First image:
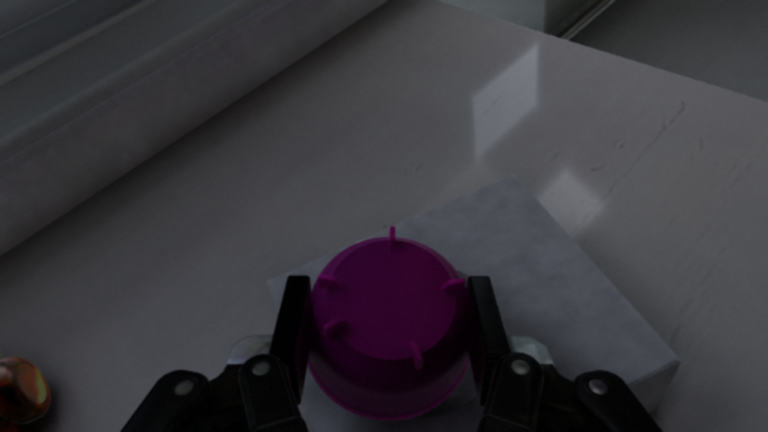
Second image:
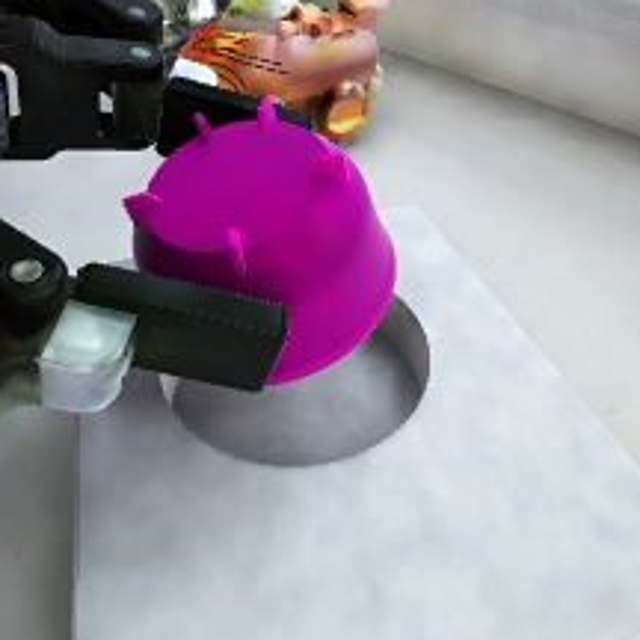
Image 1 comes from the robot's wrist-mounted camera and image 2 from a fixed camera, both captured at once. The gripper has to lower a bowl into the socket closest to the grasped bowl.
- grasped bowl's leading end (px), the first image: x=387, y=332
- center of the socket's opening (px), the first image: x=419, y=333
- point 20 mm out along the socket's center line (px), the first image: x=411, y=305
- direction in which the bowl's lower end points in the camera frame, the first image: [-0.03, 0.54, 0.84]
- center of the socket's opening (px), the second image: x=295, y=346
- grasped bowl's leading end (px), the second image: x=272, y=275
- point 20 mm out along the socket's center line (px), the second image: x=293, y=282
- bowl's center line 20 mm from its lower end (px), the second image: x=250, y=217
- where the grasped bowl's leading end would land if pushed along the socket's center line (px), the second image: x=274, y=316
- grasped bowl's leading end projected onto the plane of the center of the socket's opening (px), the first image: x=394, y=351
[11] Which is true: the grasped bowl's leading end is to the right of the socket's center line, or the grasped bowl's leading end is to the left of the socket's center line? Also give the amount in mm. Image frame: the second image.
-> left, 4.8 mm
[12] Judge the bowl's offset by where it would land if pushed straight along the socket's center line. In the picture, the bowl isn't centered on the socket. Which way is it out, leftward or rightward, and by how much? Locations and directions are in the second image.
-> Leftward, 4.8 mm
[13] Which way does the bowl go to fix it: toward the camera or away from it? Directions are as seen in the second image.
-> Toward the camera, 10.5 mm.
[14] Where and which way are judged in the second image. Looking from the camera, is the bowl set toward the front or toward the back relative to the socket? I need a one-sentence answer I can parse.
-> It is set toward the back.
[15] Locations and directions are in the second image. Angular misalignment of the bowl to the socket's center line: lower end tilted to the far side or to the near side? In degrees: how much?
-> far side, 10°
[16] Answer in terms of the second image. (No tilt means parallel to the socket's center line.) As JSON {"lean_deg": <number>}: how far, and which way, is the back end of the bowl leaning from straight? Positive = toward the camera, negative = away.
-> {"lean_deg": 10}
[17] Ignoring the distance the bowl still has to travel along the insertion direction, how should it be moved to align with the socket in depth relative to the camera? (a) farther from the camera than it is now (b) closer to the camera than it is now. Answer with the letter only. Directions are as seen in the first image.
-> a
